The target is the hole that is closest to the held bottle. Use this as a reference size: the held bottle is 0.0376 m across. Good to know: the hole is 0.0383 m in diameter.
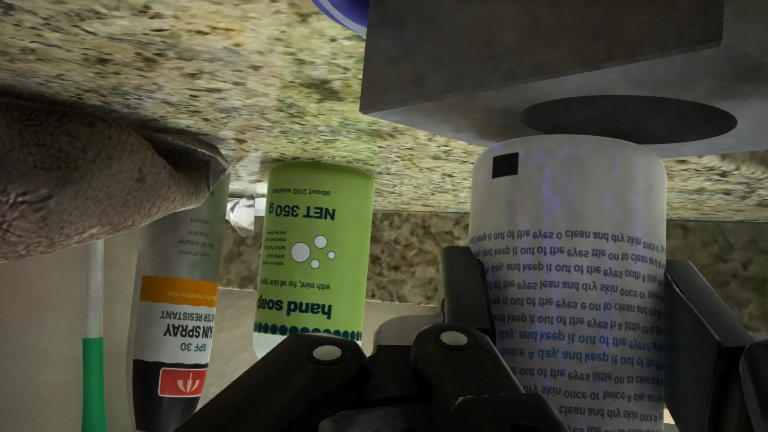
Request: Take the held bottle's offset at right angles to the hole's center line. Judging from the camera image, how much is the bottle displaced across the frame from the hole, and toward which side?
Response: 10.1 mm toward the left

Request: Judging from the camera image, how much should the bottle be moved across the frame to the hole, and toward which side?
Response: 10.1 mm toward the right

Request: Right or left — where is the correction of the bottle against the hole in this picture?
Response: Right

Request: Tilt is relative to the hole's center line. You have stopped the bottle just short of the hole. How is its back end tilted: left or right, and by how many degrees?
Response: Right, 2°

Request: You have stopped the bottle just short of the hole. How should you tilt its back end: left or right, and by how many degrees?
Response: Left, 2°

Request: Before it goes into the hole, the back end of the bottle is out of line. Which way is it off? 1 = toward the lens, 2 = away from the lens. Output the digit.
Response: 1

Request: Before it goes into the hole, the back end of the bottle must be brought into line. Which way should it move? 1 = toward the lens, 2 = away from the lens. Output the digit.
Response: 2

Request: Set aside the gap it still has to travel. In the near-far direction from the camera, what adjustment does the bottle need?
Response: Move it nearer the camera.
